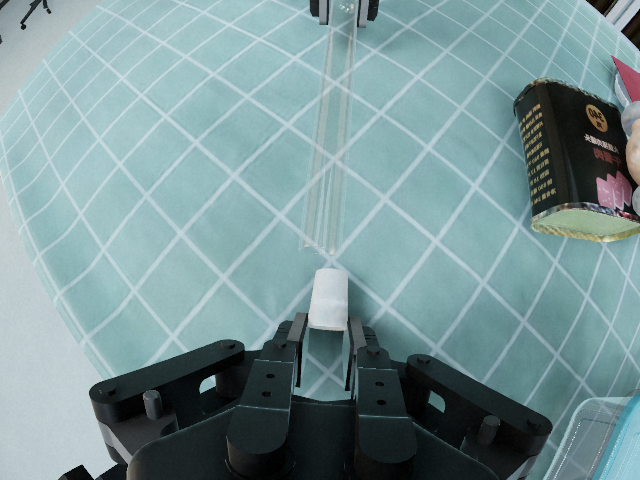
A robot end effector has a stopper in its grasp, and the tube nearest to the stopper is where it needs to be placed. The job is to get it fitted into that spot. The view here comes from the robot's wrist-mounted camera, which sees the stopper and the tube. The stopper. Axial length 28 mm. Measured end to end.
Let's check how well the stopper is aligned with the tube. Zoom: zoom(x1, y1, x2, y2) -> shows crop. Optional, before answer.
zoom(280, 230, 420, 370)
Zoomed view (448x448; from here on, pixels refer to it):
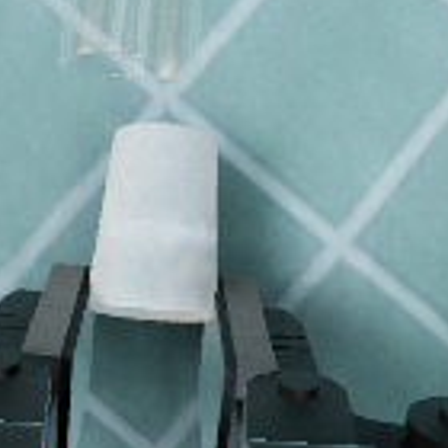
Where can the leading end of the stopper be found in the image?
(165, 135)
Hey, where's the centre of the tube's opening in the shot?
(126, 69)
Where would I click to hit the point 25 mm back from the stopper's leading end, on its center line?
(152, 295)
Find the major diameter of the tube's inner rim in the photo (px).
124 px
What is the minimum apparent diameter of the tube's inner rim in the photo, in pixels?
22 px
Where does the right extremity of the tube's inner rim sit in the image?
(188, 75)
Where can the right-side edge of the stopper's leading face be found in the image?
(216, 139)
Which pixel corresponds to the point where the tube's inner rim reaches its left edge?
(64, 63)
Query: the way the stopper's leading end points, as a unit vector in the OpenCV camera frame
[0.09, -0.93, 0.36]
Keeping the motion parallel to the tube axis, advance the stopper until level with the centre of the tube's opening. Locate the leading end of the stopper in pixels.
(170, 87)
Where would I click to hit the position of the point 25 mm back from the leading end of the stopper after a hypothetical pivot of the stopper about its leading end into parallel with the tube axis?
(150, 295)
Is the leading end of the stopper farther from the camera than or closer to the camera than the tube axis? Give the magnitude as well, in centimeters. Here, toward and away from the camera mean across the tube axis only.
Hard to tell from this view: probably between 0.70 cm farther and 1.90 cm farther. A closer look or another angle would help.
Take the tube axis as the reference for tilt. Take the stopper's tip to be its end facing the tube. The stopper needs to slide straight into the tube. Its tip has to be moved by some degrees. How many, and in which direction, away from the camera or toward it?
9 degrees, toward the camera.
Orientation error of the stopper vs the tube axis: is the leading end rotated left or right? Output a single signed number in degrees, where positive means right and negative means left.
0
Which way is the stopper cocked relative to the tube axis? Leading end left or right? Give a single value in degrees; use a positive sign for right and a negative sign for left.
0
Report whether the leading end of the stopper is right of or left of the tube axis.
Right
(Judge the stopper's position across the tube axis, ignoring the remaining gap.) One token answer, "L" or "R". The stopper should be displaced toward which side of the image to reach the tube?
L
